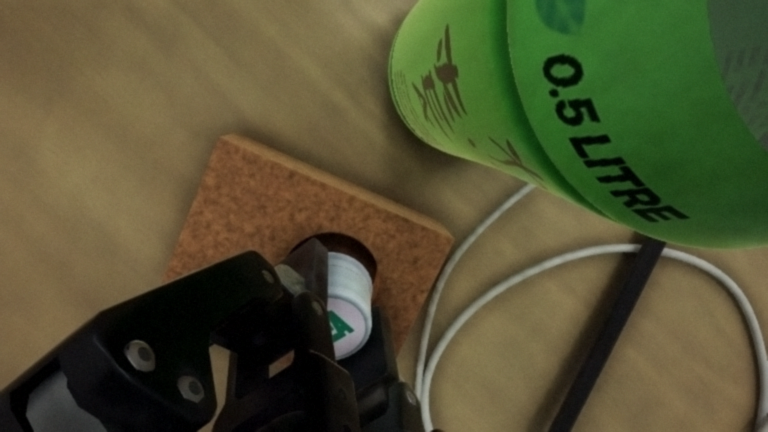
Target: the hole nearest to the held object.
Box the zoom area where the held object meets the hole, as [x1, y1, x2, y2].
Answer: [210, 200, 390, 380]
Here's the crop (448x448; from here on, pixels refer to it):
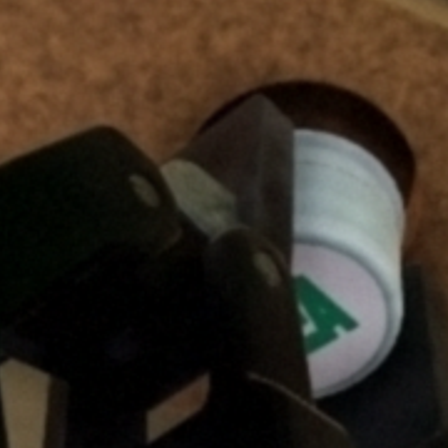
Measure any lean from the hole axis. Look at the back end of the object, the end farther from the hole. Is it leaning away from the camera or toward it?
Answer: Away
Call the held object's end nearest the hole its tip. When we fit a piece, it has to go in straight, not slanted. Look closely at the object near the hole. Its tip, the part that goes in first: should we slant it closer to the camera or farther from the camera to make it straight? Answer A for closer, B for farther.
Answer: B
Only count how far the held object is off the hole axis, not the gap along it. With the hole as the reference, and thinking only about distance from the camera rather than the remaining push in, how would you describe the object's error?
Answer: Further from the camera than the target
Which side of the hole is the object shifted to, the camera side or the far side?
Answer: The far side, 2 mm.
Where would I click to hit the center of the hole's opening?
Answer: (299, 199)
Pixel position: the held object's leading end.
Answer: (297, 222)
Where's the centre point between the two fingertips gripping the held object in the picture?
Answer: (304, 227)
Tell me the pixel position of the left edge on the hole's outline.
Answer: (175, 194)
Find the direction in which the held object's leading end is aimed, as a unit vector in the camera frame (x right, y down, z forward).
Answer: [-0.08, -0.43, 0.90]
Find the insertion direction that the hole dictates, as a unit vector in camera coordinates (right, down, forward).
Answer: [-0.09, -0.22, 0.97]
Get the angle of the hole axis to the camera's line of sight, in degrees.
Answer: 20 degrees
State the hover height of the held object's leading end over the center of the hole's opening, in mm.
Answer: 4 mm
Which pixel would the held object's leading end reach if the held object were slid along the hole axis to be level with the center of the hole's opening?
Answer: (297, 212)
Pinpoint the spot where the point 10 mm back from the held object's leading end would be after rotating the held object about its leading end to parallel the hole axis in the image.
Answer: (296, 247)
